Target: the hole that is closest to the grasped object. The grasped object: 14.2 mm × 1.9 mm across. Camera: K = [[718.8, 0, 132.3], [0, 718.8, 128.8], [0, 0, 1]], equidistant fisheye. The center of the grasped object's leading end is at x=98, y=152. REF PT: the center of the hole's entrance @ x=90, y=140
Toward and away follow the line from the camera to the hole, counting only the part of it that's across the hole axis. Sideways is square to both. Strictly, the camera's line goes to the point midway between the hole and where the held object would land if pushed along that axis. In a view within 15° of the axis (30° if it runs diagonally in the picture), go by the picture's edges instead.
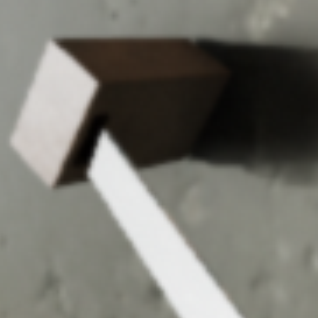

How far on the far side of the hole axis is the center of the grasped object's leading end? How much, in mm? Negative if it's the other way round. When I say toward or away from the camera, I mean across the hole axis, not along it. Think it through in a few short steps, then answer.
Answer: Leading end at x=98, y=152, hole at x=90, y=140
Gap along the axis ≈ 8.5 mm
Pushed straight in, it lands at x=79, y=134
Its miss has a component of 11.9 px closer to the camera
Scale that way ≈ 1.81 px/mm
Offset = 11.9 / 1.81 = 6.6 mm
So: -6.6
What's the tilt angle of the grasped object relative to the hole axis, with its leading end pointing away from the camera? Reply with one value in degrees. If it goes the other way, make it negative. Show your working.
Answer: If it were straight, the grasped object would be seen about 60° from end-on
It's seen about 37° from end-on
Its back end leans 60 - 37 = 23° closer to the camera, so its leading end points farther from the camera
So: 23
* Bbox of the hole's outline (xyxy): [71, 113, 111, 167]
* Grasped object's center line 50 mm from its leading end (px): x=173, y=262
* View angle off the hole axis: 59°
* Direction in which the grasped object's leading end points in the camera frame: [-0.38, -0.47, 0.80]
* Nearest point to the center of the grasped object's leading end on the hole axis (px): x=109, y=158
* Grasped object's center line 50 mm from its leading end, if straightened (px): x=223, y=274
